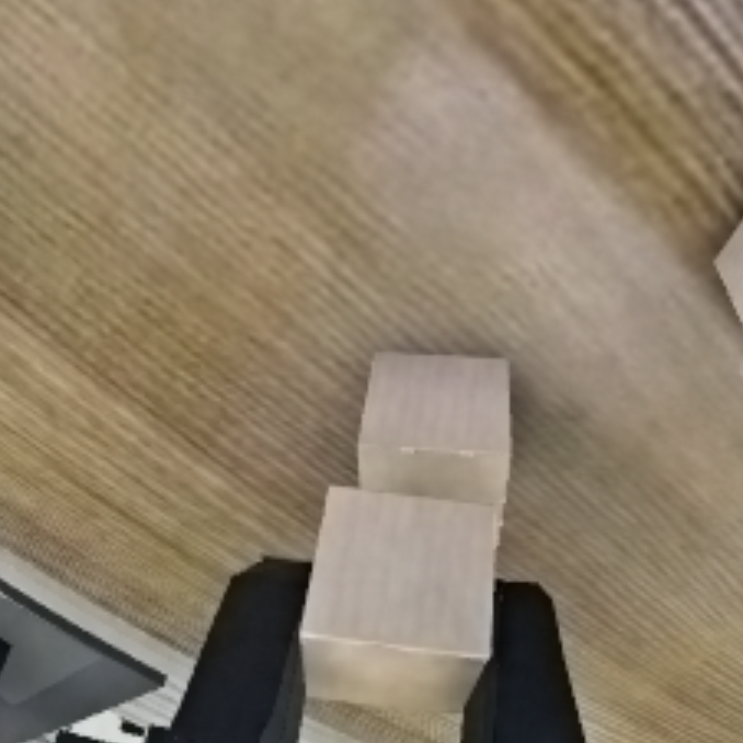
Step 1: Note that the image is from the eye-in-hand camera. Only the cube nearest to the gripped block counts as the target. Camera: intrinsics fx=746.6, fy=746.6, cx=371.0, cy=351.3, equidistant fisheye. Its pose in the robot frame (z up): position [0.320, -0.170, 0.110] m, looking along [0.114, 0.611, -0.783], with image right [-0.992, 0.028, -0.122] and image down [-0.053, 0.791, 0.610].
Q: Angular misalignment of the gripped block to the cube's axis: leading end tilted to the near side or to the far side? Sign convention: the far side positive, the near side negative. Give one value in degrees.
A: -6.7
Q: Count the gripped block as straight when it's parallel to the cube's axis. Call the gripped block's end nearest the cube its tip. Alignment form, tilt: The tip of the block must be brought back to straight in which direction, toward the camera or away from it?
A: The tip must be brought back 6.7° away from the camera.
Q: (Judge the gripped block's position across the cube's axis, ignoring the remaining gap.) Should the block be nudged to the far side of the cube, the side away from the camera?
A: Yes
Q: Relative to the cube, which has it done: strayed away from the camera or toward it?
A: toward
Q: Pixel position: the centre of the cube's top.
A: (432, 502)
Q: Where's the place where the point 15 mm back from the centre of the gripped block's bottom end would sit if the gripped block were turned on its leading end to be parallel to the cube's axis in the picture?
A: (397, 602)
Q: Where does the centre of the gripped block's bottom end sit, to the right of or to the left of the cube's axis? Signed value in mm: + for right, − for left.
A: -5
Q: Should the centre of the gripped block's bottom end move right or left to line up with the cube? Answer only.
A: right
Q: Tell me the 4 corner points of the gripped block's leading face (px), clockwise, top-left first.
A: (329, 481), (496, 502), (469, 579), (327, 562)
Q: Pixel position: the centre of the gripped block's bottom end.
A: (405, 535)
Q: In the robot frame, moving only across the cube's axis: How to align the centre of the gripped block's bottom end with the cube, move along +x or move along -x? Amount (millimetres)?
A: 4 mm -x
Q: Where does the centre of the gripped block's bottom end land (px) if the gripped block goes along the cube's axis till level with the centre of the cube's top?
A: (411, 482)
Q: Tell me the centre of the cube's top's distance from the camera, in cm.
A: 15.3 cm
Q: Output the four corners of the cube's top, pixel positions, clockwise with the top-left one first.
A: (356, 445), (512, 454), (498, 550), (362, 541)
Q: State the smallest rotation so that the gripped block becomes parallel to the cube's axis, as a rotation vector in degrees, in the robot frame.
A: [7, 0, 0]
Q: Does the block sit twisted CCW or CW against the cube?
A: It sits twisted 5.6° CW.
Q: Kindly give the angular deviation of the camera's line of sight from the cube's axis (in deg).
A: 49.2
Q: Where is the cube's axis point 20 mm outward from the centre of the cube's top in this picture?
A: (424, 582)
